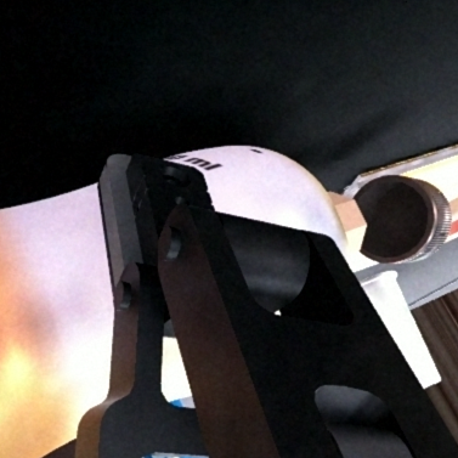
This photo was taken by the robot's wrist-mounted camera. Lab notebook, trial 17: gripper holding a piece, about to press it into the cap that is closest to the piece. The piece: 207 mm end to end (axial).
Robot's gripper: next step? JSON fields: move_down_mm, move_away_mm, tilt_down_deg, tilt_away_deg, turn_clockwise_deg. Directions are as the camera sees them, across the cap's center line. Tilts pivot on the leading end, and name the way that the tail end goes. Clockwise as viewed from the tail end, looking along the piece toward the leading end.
{"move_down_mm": -3.7, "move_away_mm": -16.5, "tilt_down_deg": -12, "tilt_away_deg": -4, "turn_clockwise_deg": 0}
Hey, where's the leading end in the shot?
[334, 226]
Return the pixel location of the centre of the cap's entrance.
[388, 219]
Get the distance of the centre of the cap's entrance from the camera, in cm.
24.8 cm
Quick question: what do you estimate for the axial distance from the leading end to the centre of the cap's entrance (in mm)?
6.4 mm
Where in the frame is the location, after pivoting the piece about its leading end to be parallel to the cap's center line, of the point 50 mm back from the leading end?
[257, 222]
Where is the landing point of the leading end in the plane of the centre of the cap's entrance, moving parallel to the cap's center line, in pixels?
[342, 226]
